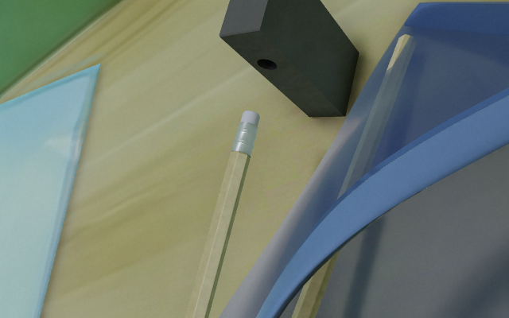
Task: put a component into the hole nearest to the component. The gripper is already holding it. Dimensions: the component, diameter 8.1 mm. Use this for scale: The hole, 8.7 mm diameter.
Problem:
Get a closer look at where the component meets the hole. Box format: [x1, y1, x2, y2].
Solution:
[130, 0, 340, 210]
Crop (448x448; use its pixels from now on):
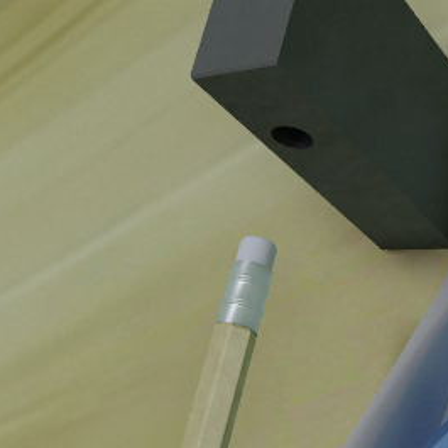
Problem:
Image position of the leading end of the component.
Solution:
[259, 242]
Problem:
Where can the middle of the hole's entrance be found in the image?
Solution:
[292, 137]
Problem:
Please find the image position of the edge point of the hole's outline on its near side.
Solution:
[294, 127]
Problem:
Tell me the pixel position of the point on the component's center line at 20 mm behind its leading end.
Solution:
[233, 341]
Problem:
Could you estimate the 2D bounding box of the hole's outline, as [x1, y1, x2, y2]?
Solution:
[270, 126, 313, 148]
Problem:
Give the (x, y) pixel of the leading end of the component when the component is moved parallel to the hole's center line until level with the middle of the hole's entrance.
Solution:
[291, 125]
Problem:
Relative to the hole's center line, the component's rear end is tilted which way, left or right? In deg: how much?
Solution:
0.1° right
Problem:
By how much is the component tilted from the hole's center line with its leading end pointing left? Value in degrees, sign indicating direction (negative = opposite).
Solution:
0.1
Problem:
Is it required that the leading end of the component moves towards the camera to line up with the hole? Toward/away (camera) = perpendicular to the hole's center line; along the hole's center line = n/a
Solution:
No
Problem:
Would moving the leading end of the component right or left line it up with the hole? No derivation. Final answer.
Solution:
Right
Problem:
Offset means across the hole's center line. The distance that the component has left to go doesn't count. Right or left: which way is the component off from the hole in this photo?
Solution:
It's off to the left.
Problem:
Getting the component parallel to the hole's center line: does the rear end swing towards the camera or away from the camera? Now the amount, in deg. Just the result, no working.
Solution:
3.7° away
